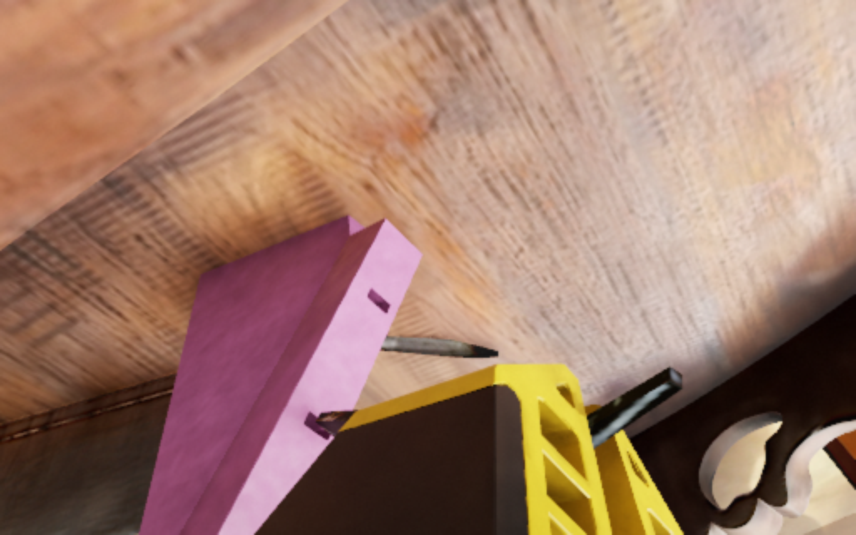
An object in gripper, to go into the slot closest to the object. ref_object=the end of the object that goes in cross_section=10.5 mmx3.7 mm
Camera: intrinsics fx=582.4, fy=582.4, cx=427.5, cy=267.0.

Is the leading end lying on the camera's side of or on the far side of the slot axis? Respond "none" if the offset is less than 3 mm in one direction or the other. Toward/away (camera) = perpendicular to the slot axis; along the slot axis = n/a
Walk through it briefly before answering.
Leading end at (327, 424), slot at (318, 426)
Gap along the axis ≈ 4.4 mm
Pushed straight in, it lands at (320, 425)
Its miss has a component of 1.6 px away from the camera
Scale that way ≈ 2.5 px/mm
Offset = 1.6 / 2.5 = 0.6 mm
=> none
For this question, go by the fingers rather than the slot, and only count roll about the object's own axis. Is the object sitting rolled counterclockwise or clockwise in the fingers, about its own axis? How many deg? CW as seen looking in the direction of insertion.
1° counterclockwise
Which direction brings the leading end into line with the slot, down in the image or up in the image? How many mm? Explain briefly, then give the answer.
Leading end at (327, 424), slot at (318, 426)
Gap along the axis ≈ 4.4 mm
Pushed straight in, it lands at (320, 425)
Its miss has a component of 0.4 px up in the image
Scale that way ≈ 3.02 px/mm
Offset = 0.4 / 3.02 = 0.1 mm
=> 0.1 mm down
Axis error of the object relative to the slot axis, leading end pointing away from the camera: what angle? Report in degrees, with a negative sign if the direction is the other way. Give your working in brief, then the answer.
Leading end at (327, 424)
50 mm back along its center line: (400, 432)
If it were straight, that would be at (429, 410)
The difference has a component of 28.7 px towards the camera
At about 2.71 px/mm, that's 28.7 / 2.71 = 10.6 mm
Its rear end leans asin(10.6 / 50) = 12° that way, so its leading end points away from the camera
=> 12
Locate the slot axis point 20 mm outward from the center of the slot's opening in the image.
(353, 421)
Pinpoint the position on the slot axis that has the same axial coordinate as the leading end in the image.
(325, 425)
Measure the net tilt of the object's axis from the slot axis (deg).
13
